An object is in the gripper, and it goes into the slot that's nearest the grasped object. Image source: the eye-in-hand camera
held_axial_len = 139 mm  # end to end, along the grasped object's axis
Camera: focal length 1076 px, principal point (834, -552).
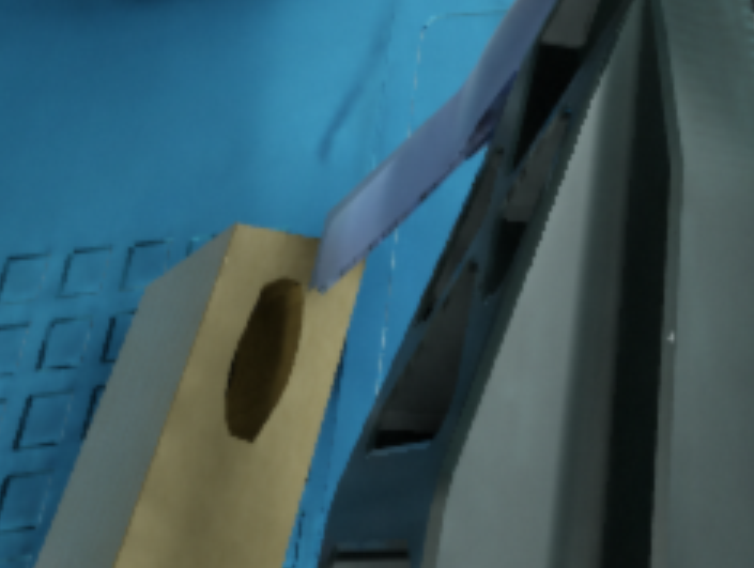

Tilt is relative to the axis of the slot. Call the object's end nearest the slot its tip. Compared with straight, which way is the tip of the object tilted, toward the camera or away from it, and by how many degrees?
Toward the camera, 2°
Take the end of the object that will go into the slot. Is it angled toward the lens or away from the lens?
Toward the lens
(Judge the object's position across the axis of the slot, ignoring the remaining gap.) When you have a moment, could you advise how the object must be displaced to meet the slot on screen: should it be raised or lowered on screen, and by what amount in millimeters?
Lowered, 6.7 mm
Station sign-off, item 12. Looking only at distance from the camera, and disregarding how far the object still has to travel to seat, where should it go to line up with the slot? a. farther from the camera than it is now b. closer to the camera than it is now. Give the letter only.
b
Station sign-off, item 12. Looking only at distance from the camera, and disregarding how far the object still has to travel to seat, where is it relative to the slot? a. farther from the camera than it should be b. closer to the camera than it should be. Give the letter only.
a
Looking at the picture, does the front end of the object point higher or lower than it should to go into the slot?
lower
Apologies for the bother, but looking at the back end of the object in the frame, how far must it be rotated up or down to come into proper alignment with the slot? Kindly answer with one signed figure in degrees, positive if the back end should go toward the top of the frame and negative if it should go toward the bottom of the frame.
-5°
